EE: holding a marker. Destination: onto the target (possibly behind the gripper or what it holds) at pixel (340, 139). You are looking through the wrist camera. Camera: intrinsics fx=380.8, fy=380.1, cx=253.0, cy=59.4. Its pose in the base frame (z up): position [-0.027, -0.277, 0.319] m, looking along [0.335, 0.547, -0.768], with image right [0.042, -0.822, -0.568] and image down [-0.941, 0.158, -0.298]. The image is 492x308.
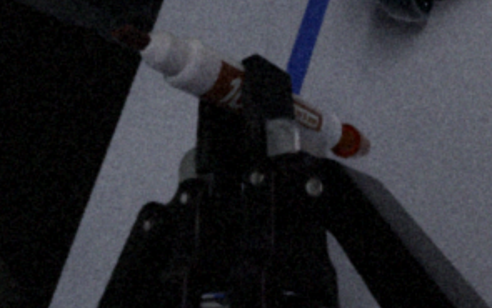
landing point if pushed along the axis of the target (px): (347, 139)
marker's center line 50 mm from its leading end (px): (260, 99)
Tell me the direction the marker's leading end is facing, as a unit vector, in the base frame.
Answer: [-0.10, -0.09, -0.99]
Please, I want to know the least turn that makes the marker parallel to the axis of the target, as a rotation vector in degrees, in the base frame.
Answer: [5, -6, 0]
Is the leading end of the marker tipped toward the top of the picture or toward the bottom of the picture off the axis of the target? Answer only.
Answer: down
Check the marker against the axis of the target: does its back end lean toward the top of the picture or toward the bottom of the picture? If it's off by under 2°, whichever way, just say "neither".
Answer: up
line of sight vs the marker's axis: 33.2°
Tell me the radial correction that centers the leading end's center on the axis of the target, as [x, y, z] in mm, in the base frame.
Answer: [0.5, 4.1, 0.0]
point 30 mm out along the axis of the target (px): (315, 130)
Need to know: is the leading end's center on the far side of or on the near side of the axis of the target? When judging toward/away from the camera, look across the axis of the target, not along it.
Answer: near side
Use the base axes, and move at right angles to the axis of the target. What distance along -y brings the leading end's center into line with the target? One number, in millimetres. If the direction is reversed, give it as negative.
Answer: -4
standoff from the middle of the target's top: 28 mm
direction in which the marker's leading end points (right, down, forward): [0.63, 0.38, 0.68]
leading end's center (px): (325, 131)
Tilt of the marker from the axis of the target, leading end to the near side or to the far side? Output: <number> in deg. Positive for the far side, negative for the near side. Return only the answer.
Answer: -7.1
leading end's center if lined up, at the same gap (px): (317, 131)
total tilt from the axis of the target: 8.0°
